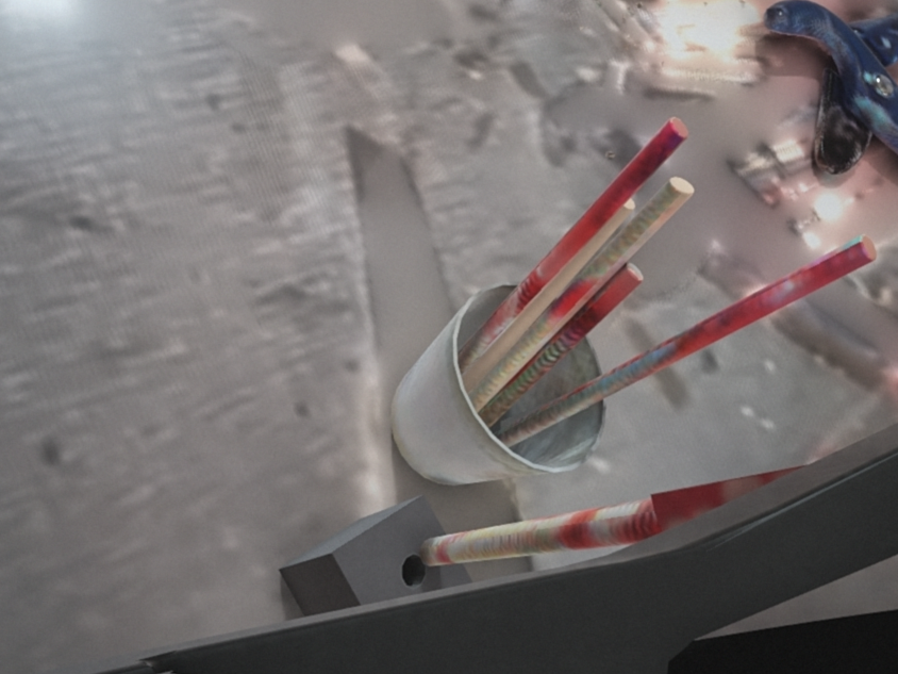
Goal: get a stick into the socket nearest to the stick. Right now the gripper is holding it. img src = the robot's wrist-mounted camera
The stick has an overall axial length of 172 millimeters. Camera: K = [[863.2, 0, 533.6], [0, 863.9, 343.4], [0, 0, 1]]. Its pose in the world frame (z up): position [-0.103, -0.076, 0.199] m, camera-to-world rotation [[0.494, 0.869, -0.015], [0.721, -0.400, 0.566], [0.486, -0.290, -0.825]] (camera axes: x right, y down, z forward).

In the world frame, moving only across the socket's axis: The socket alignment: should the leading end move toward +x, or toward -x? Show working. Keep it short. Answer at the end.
Move toward the bottom of the picture ≈ 3.0 mm, along [0.94, -0.35, 0.00]
Move further from the camera ≈ -3.8 mm, along [0.35, 0.94, 0.00]
x: 3.0 × 0.94 + -3.8 × 0.35 = 1.5 mm
So: +x
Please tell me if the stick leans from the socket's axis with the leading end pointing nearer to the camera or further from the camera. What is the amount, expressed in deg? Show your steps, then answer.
If it were straight, the stick would be seen about 23° from end-on
It's seen about 21° from end-on
Its tail end leans 23 - 21 = 2° nearer to the camera, so its leading end points further from the camera
So: further, 2 degrees
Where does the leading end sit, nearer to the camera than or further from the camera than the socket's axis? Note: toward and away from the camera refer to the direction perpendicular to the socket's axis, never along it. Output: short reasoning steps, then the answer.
Leading end at (428, 552), socket at (413, 570)
Gap along the axis ≈ 0.7 mm
Pushed straight in, it lands at (427, 552)
Its miss has a component of 16.9 px further from the camera
Scale that way ≈ 4.49 px/mm
Offset = 16.9 / 4.49 = 3.8 mm
So: further
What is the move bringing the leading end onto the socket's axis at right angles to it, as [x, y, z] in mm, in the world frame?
[1.5, -4.6, 0.0]
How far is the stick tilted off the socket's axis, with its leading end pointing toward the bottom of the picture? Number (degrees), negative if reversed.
-2
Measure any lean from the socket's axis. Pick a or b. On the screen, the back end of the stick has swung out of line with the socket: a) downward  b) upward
a
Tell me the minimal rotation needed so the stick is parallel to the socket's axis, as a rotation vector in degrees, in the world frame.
[-3, -1, 0]
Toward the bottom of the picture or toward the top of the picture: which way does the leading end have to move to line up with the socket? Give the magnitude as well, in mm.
down, 3.0 mm
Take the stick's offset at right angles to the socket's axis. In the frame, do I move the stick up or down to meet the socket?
down
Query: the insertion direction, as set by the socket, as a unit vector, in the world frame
[0.00, 0.00, -1.00]
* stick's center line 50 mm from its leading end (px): (538, 536)
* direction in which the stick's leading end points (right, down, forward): [-0.46, 0.26, 0.85]
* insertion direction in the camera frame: [-0.49, 0.29, 0.82]
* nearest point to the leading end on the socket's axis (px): (414, 570)
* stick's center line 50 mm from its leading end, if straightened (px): (547, 524)
